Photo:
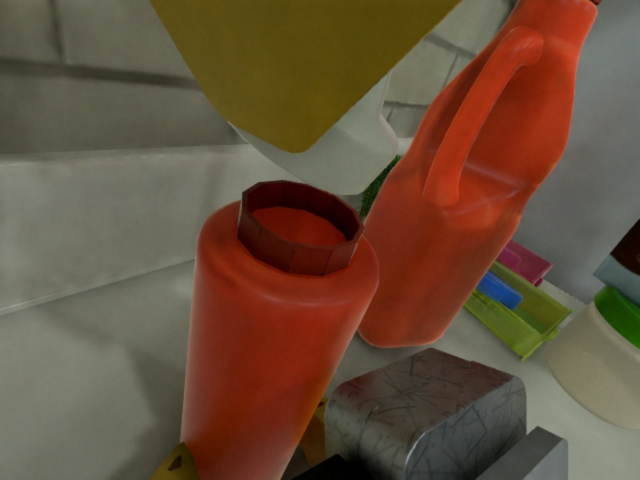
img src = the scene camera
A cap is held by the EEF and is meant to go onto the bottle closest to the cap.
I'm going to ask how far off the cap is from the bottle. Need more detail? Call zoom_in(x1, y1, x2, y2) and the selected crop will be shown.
zoom_in(40, 10, 370, 340)
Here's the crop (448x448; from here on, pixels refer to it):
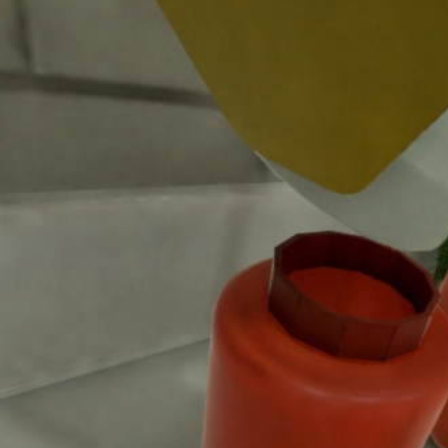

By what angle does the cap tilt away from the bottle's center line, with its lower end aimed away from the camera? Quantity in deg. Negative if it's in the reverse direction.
3

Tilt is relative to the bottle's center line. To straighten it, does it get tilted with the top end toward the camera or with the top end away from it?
Top away

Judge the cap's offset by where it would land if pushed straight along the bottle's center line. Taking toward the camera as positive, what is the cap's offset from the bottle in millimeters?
6.6 mm

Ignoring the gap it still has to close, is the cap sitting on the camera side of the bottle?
Yes

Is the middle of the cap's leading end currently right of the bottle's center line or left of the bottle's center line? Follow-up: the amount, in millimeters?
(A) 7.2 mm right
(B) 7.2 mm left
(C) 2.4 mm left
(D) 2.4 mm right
B

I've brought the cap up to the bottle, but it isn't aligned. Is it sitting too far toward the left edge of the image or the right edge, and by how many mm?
The left edge, 7.2 mm

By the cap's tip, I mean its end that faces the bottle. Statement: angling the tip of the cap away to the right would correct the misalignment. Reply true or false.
true

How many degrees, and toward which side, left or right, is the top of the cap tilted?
20 degrees, right
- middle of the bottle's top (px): (358, 271)
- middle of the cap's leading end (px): (343, 164)
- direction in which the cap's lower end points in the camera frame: [-0.58, 0.63, 0.51]
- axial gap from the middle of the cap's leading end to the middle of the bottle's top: 21.8 mm
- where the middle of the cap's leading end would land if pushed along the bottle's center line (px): (318, 278)
